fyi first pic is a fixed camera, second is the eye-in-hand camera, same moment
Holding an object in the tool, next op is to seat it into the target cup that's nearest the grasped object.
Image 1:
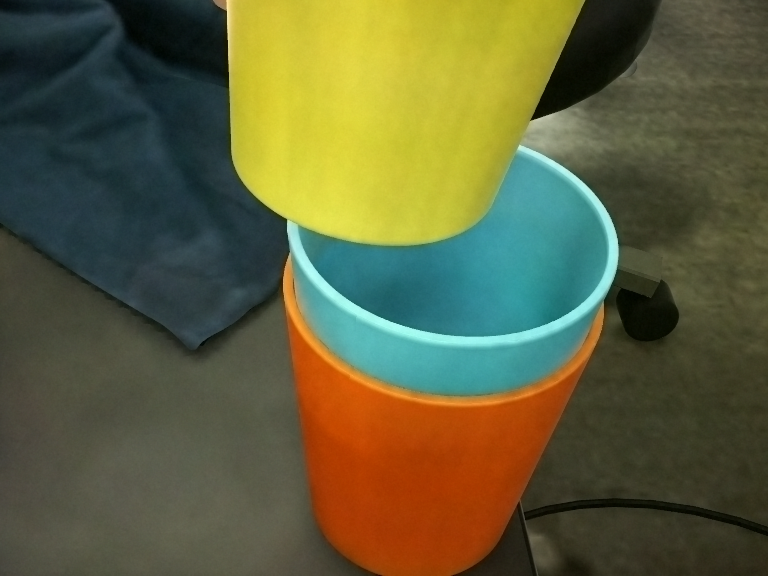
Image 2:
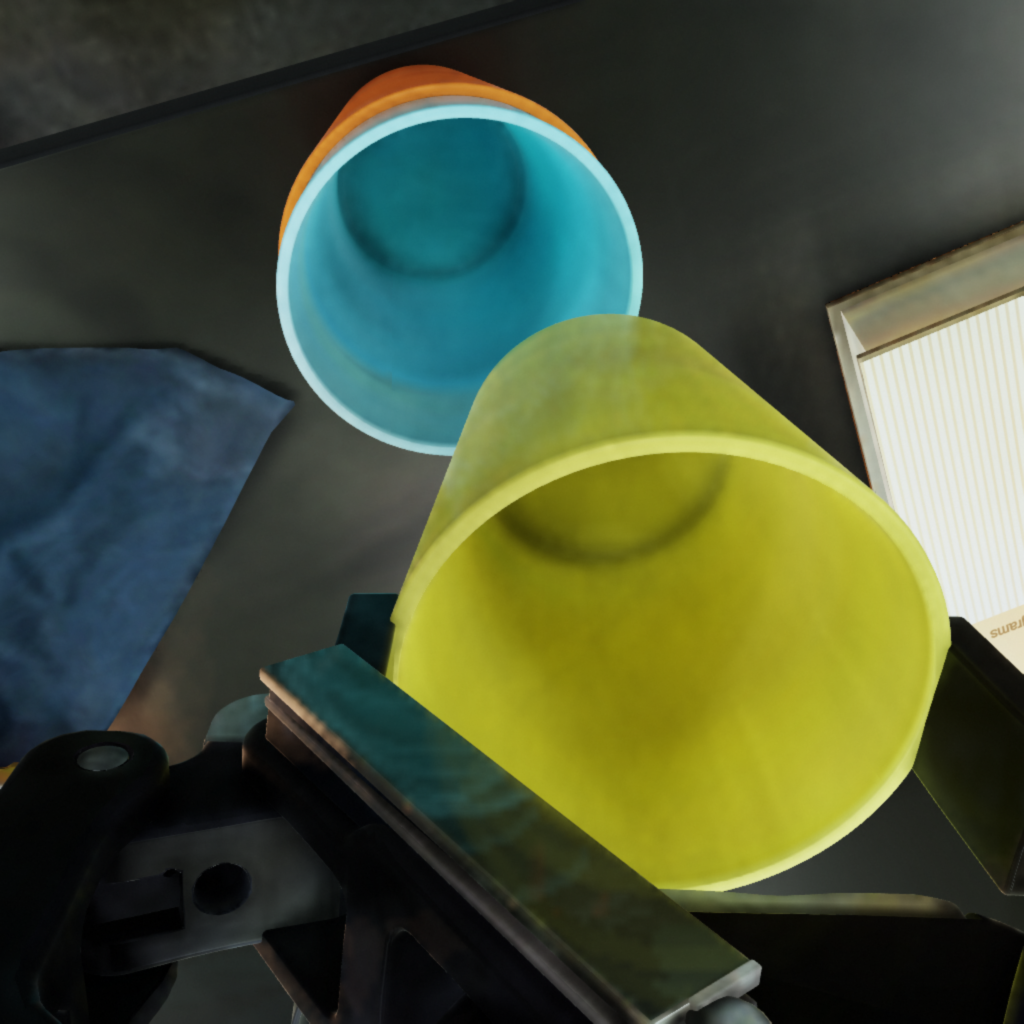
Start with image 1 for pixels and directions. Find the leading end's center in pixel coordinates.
(363, 172)
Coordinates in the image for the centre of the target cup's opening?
(453, 226)
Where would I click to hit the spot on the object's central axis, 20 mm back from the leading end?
(380, 88)
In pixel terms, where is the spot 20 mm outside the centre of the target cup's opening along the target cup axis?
(464, 158)
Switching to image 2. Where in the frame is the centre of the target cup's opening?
(463, 296)
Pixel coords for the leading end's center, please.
(602, 443)
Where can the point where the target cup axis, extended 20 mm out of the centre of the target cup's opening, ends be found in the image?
(474, 333)
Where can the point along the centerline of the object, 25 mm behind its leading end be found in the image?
(616, 500)
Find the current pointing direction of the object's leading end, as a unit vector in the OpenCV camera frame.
[-0.03, -0.47, 0.88]
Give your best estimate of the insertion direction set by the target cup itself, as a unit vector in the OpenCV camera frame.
[-0.14, -0.53, 0.84]
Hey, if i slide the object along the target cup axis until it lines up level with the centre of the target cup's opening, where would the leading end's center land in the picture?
(573, 377)
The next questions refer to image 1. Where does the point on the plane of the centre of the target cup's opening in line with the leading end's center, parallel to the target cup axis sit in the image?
(352, 281)
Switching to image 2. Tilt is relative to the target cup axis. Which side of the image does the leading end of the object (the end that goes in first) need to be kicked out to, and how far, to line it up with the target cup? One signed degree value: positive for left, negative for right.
4.6°
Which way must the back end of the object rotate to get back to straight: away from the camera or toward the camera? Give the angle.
Away from the camera, 6.2°
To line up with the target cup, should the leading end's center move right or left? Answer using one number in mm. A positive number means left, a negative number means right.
16.4
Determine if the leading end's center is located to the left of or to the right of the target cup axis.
Right
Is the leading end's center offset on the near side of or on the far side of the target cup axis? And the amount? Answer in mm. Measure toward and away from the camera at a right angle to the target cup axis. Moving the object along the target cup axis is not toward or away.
Far side, 27.7 mm
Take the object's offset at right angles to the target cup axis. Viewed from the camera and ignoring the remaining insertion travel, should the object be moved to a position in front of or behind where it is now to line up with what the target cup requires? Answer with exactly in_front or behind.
in_front
